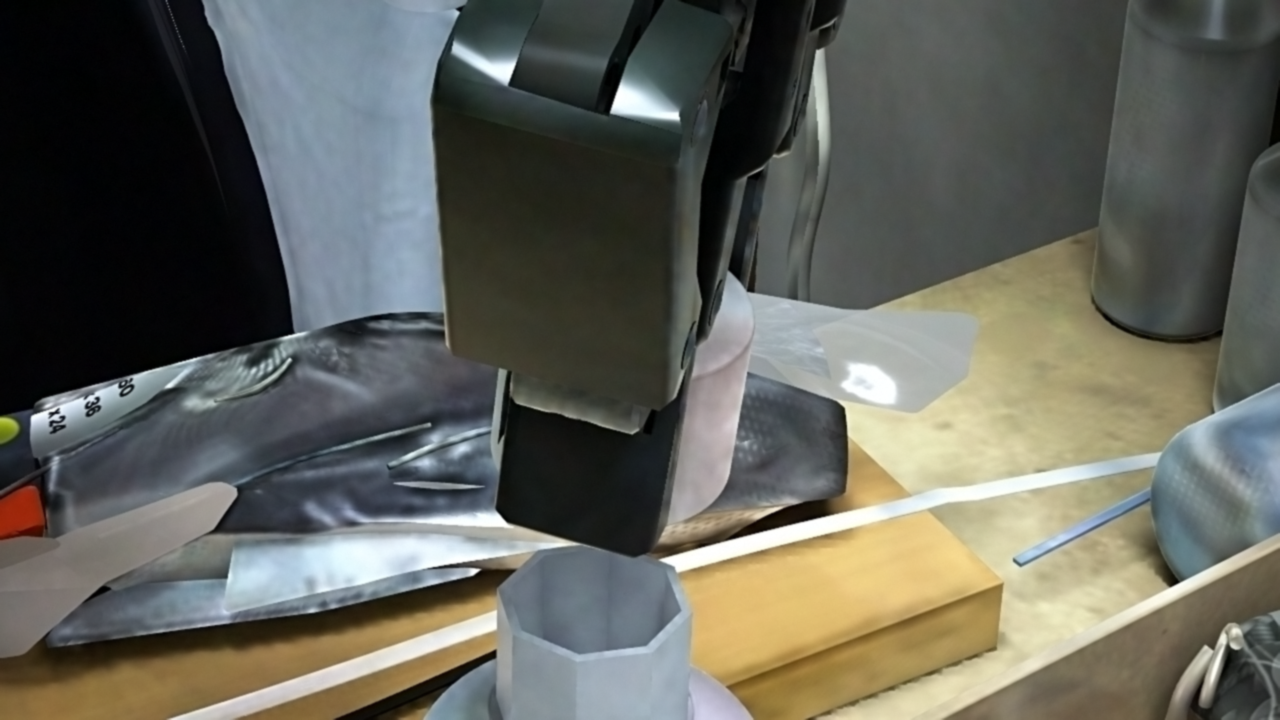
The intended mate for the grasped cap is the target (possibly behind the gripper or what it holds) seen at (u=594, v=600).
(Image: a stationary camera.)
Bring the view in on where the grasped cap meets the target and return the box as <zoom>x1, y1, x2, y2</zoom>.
<zoom>270, 230, 760, 720</zoom>
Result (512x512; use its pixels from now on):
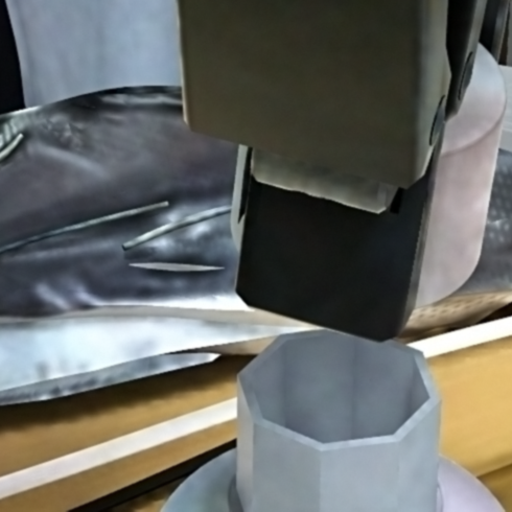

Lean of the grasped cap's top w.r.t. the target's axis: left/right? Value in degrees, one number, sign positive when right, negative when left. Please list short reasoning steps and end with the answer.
Leading end at [355, 233]
10 mm back along its center line: [364, 172]
If it were straight, that would be at [357, 169]
The difference has a component of 7.0 px right
At about 7.9 px/mm, that's 7.0 / 7.9 = 0.9 mm
Its top leans asin(0.9 / 10) = 5° that way, so its leading end points left
Answer: +5

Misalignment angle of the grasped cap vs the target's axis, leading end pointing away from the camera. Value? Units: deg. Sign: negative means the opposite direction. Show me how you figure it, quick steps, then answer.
If it were straight, the grasped cap would be seen about 54° from end-on
It's seen about 51° from end-on
Its top leans 54 - 51 = 3° closer to the camera, so its leading end points farther from the camera
Answer: +3

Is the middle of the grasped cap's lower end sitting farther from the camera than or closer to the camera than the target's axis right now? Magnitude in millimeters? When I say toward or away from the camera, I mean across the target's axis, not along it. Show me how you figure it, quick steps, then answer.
Leading end at [355, 233], target at [339, 386]
Gap along the axis ≈ 23.1 mm
Pushed straight on, it lands at [351, 375]
Its miss has a component of 11.2 px farther from the camera
Scale that way ≈ 4.73 px/mm
Offset = 11.2 / 4.73 = 2.4 mm
Answer: 2.4 mm farther
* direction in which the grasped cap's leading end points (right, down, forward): [-0.12, 0.79, 0.60]
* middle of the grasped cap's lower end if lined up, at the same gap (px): [343, 244]
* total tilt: 6°
